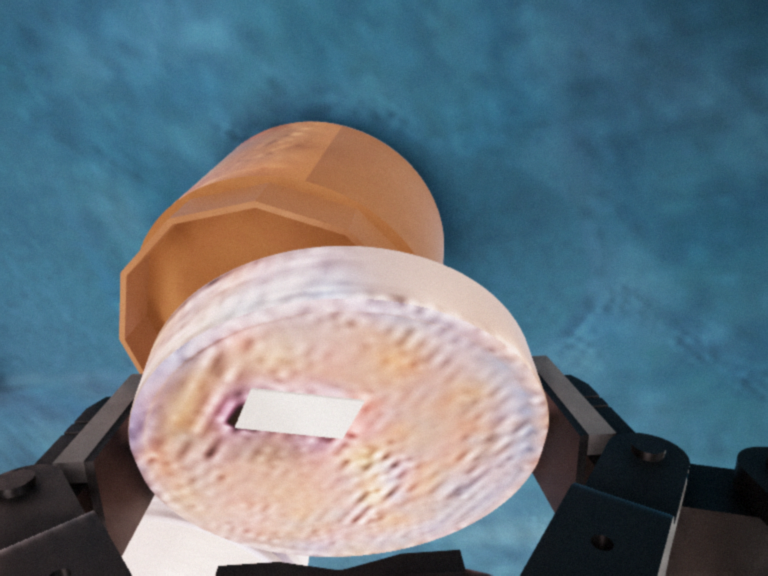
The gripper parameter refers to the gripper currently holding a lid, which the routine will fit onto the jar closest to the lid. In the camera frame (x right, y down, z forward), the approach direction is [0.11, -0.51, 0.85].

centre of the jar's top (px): (272, 352)
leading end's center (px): (344, 400)
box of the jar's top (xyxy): [118, 201, 432, 462]
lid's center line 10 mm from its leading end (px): (344, 437)
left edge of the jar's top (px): (115, 298)
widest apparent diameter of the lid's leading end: 383 px
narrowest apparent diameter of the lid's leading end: 258 px
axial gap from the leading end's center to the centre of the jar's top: 10.1 mm
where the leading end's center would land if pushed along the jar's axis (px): (351, 371)
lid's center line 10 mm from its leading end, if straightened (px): (336, 433)

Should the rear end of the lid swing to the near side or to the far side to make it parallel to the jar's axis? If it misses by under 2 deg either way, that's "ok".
near side

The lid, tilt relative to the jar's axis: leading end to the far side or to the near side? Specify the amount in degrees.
near side, 3 deg

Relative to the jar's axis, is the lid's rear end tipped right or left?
right

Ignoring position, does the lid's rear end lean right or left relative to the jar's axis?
right

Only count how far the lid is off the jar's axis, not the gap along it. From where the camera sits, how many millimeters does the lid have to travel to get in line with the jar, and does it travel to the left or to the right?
19.5 mm, to the left

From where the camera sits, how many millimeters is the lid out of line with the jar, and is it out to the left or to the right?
19.5 mm, to the right

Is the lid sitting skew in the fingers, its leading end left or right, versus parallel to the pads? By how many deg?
0 deg
